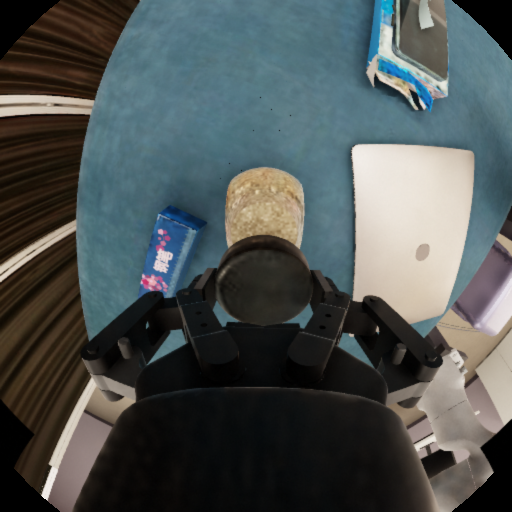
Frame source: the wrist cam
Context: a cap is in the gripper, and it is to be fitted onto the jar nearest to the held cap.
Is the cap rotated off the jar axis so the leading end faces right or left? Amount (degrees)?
0 degrees

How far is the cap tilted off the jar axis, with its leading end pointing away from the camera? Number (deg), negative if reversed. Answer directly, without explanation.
-3

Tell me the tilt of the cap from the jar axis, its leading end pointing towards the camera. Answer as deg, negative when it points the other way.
3

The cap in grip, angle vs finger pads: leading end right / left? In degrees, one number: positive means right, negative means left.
0

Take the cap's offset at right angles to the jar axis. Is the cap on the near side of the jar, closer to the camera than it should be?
No

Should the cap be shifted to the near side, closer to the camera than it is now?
Yes
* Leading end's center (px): (263, 276)
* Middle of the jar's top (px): (264, 235)
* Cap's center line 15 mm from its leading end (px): (263, 289)
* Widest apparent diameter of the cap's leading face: 91 px
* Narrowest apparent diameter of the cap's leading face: 75 px
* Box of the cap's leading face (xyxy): [218, 234, 309, 309]
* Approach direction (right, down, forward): [0.04, -0.46, 0.89]
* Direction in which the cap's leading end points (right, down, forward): [0.04, -0.50, 0.86]
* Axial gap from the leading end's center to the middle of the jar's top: 32.1 mm
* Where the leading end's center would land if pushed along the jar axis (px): (264, 255)
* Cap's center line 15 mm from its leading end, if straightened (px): (263, 288)
